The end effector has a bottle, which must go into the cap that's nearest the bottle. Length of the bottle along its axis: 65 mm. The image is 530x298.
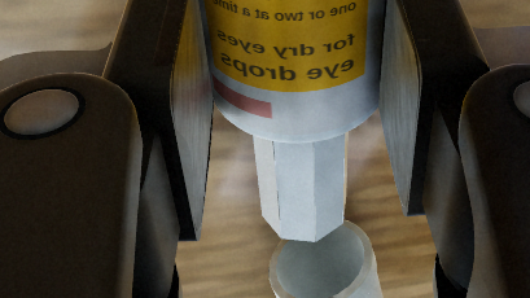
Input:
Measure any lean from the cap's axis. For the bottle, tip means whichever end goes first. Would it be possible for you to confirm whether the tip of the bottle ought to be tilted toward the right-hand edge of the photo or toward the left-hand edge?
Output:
It ought to be tilted toward the right-hand edge.
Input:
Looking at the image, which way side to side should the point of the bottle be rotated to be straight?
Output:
Right
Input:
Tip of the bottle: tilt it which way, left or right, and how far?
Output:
10.9° to the right
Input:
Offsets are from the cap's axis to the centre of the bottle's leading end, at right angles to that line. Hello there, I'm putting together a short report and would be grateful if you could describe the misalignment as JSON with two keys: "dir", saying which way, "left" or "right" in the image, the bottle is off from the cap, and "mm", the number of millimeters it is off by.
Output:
{"dir": "right", "mm": 0.9}
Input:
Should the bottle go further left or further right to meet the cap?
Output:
left
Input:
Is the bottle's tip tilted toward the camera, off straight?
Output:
No.
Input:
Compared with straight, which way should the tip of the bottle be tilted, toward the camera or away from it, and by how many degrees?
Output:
Toward the camera, 9.4°
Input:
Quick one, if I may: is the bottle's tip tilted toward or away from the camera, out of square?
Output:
Away
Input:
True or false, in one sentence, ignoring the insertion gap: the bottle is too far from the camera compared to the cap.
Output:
True, it is too far from the camera.
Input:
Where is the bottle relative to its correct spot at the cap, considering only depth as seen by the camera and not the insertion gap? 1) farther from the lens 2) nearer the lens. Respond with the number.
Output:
1
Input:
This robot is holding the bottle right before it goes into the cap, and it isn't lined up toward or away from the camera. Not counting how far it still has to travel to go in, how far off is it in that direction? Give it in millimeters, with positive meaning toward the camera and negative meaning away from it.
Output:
-2.8 mm
